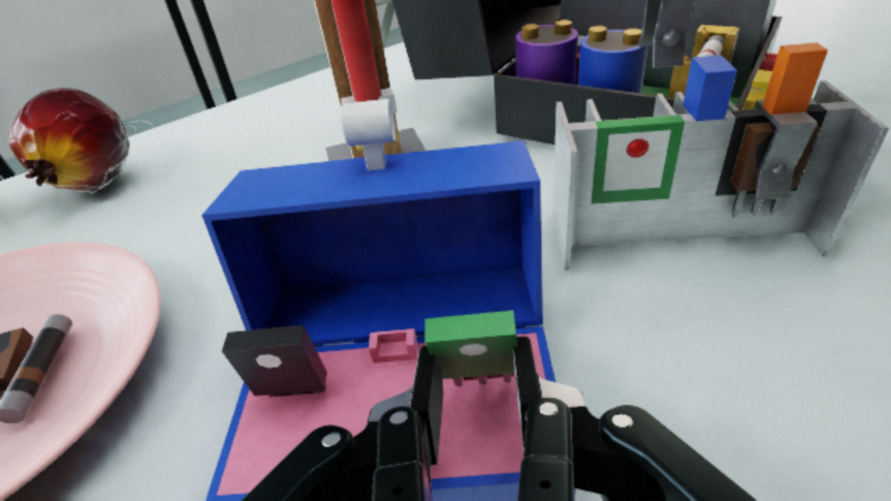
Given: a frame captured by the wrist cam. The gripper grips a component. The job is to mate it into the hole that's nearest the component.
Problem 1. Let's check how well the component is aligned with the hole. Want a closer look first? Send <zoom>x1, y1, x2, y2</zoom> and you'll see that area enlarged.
<zoom>390, 230, 620, 460</zoom>
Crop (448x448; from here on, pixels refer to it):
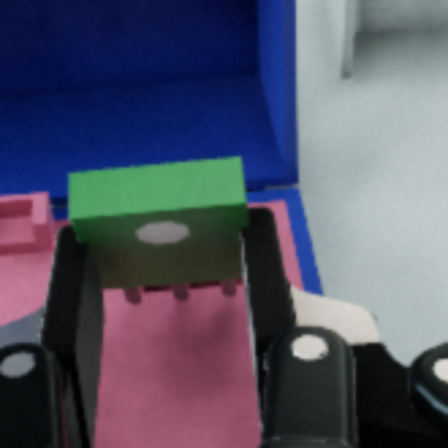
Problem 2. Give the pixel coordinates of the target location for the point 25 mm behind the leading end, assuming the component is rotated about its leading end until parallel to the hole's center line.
[175, 222]
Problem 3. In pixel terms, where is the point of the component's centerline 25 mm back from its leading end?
[171, 253]
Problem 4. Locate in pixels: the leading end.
[183, 298]
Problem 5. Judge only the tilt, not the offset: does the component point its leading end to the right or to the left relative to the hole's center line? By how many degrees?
right, 3°
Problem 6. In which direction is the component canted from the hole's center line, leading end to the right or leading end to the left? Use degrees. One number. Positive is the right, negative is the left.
+3
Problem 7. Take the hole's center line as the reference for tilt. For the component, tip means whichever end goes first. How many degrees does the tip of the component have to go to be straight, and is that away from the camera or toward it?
16°, toward the camera
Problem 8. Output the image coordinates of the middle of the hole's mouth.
[198, 280]
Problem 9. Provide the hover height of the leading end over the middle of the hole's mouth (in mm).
1.4 mm
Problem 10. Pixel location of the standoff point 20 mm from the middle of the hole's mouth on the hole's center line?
[194, 221]
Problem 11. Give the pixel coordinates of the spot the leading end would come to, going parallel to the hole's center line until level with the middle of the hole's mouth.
[183, 302]
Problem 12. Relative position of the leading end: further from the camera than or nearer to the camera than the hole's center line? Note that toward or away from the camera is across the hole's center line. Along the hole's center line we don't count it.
nearer
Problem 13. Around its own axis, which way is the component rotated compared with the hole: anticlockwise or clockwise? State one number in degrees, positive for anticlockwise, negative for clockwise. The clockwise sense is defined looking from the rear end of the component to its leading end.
-2
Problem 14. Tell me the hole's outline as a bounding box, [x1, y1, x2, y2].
[142, 269, 255, 292]
